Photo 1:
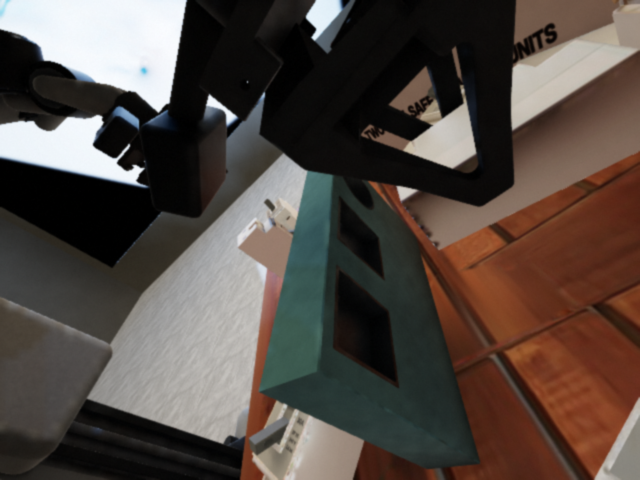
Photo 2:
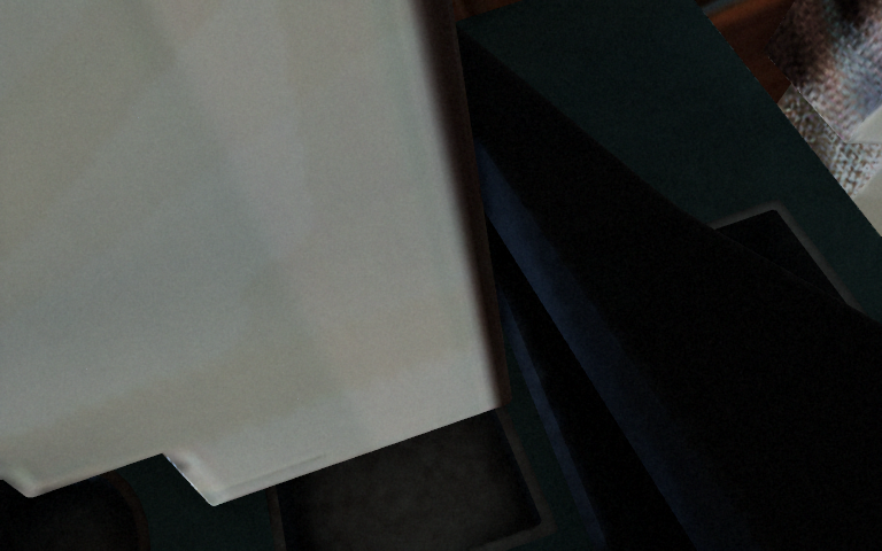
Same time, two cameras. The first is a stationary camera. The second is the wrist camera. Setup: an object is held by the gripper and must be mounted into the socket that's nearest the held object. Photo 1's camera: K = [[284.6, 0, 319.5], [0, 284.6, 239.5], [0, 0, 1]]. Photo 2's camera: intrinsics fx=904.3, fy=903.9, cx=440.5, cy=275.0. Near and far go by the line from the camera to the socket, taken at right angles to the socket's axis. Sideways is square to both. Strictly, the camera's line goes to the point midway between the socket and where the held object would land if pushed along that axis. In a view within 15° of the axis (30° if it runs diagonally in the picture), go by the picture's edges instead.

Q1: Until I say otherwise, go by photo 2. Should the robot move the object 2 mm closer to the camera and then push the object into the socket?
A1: Yes. It's already straight, so go ahead.
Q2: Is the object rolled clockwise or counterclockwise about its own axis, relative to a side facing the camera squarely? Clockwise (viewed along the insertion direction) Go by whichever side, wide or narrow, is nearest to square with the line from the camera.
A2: clockwise
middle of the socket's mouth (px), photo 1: (361, 237)
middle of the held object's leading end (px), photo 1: (413, 209)
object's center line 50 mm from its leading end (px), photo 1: (523, 144)
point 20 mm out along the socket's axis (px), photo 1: (393, 218)
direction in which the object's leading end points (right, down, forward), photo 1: [-0.74, 0.47, 0.48]
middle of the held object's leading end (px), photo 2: (330, 331)
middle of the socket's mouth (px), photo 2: (386, 451)
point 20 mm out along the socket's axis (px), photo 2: (356, 385)
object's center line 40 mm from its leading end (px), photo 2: (213, 72)
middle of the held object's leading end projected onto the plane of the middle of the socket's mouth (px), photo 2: (380, 440)
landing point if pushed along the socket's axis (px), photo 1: (363, 238)
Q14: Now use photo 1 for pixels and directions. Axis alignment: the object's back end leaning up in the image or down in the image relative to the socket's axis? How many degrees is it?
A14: 0°
